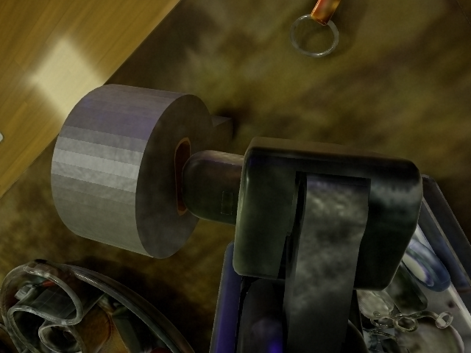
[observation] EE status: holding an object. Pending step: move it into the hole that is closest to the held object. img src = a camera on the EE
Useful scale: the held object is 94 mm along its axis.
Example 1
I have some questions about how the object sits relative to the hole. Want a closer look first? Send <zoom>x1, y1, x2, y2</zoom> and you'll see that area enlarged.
<zoom>140, 120, 290, 270</zoom>
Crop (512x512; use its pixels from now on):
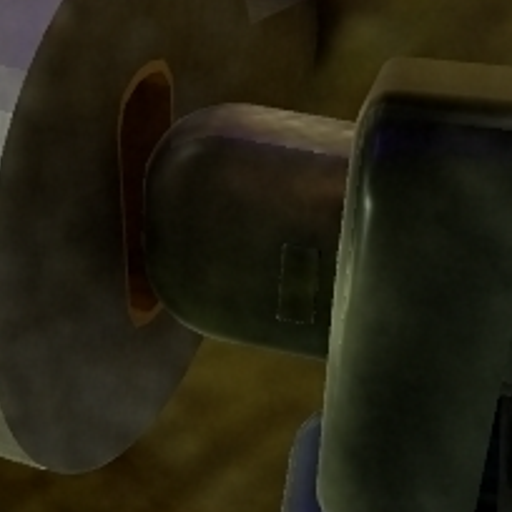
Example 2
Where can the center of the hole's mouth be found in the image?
(150, 197)
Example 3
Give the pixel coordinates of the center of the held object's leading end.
(146, 209)
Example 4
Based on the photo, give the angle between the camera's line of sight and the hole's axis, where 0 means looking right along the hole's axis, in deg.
65.5
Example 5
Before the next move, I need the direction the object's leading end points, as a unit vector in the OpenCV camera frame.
[-0.97, -0.18, 0.14]
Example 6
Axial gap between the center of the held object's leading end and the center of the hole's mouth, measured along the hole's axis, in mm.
3.1 mm
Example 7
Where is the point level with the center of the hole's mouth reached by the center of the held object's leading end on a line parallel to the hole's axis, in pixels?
(126, 205)
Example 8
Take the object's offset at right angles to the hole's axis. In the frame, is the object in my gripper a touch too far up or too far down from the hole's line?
down
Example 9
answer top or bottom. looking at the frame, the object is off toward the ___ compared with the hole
bottom
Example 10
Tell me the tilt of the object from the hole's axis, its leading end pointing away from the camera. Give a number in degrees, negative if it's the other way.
-8.4
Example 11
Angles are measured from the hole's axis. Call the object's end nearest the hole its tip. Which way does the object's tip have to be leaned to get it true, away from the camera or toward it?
Away
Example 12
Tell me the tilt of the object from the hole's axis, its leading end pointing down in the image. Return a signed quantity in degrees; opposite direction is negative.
1.4
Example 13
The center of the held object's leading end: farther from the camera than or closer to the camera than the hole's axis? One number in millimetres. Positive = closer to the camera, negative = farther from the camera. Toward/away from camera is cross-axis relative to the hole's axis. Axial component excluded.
7.4
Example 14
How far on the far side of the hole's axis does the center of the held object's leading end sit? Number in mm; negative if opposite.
-7.4
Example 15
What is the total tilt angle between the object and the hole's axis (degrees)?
8.5
